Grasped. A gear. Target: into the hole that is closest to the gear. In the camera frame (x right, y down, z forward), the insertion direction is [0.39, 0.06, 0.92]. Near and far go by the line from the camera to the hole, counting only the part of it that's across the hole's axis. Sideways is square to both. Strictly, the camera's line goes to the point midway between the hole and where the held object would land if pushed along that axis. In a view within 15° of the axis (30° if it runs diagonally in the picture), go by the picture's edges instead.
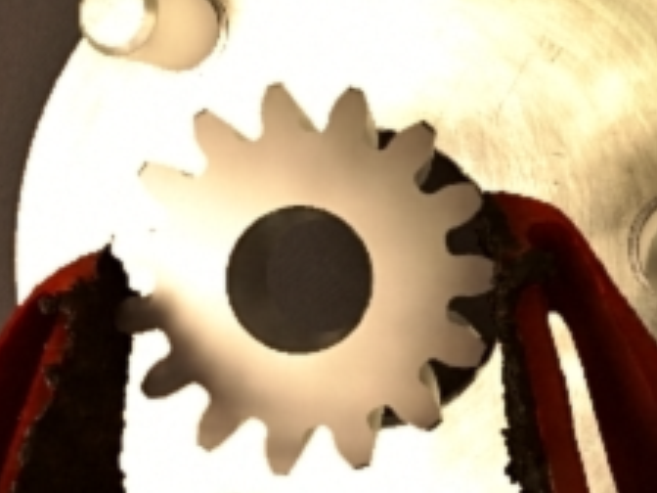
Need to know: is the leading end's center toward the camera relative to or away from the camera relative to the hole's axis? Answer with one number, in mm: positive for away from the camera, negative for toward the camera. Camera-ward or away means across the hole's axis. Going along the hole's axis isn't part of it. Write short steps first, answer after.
Leading end at (323, 275), hole at (355, 281)
Gap along the axis ≈ 31.4 mm
Pushed straight in, it lands at (380, 253)
Its miss has a component of 33.9 px toward the camera
Scale that way ≈ 5.85 px/mm
Offset = 33.9 / 5.85 = 5.8 mm
So: -5.8
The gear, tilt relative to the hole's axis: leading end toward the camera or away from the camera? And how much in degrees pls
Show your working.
Leading end at (323, 275)
20 mm back along its center line: (304, 278)
If it were straight, that would be at (269, 295)
The difference has a component of 37.2 px toward the camera
At about 8.48 px/mm, that's 37.2 / 8.48 = 4.4 mm
Its back end leans asin(4.4 / 20) = 13° that way, so its leading end points away from the camera
So: 13 degrees away
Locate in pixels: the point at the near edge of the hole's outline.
(496, 220)
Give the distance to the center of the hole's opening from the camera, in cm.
15.3 cm
